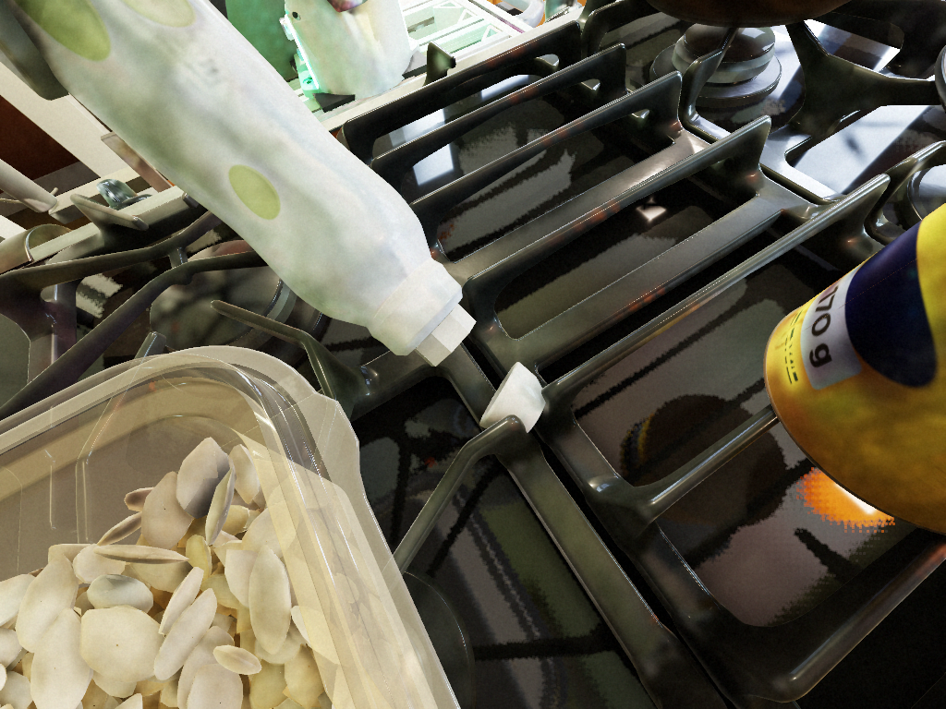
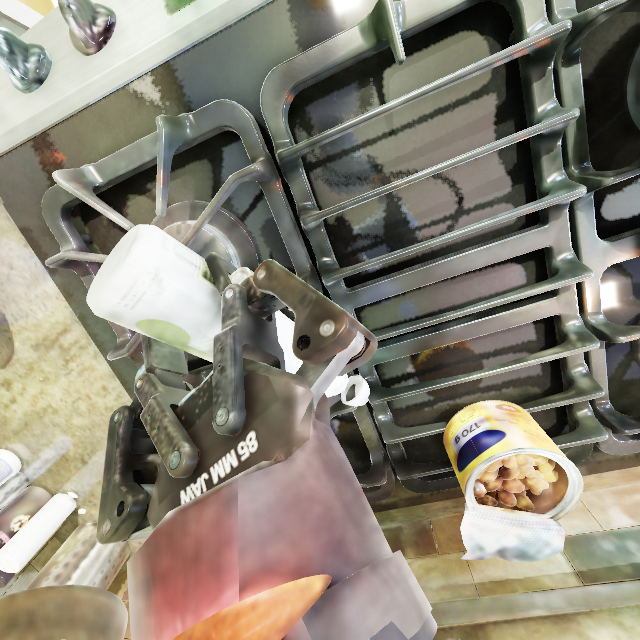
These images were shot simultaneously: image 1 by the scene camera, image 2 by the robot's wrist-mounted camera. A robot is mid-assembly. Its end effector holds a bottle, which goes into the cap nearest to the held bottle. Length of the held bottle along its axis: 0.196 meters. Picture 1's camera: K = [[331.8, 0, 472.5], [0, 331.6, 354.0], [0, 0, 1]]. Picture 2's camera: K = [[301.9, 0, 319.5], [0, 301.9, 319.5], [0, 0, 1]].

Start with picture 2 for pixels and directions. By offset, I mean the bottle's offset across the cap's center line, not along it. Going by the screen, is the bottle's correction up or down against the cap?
The correction is up on the screen.

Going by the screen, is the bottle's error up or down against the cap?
The error is down on the screen.

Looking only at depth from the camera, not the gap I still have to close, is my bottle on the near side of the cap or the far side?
It's on the near side.

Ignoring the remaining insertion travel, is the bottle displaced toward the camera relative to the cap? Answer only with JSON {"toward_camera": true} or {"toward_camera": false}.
{"toward_camera": true}

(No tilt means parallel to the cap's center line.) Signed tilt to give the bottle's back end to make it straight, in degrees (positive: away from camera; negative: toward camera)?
+19°

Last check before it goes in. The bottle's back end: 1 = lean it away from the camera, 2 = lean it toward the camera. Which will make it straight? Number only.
1

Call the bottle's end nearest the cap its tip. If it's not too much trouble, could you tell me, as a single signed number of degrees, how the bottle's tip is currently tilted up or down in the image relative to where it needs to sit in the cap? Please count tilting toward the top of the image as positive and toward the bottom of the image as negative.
+3°

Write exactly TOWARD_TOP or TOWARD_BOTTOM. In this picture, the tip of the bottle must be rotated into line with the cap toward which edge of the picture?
TOWARD_BOTTOM
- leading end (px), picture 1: (453, 344)
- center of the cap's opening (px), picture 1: (497, 392)
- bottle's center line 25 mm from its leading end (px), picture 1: (407, 300)
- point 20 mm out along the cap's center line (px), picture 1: (458, 368)
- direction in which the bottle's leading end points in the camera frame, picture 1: [0.71, 0.68, 0.19]
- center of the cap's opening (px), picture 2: (350, 388)
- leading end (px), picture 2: (336, 381)
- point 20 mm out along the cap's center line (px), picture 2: (336, 379)
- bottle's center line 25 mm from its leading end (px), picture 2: (320, 372)
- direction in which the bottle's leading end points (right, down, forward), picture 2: [0.60, 0.43, 0.68]
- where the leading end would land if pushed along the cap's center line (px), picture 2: (356, 393)
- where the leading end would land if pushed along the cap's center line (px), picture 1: (508, 377)
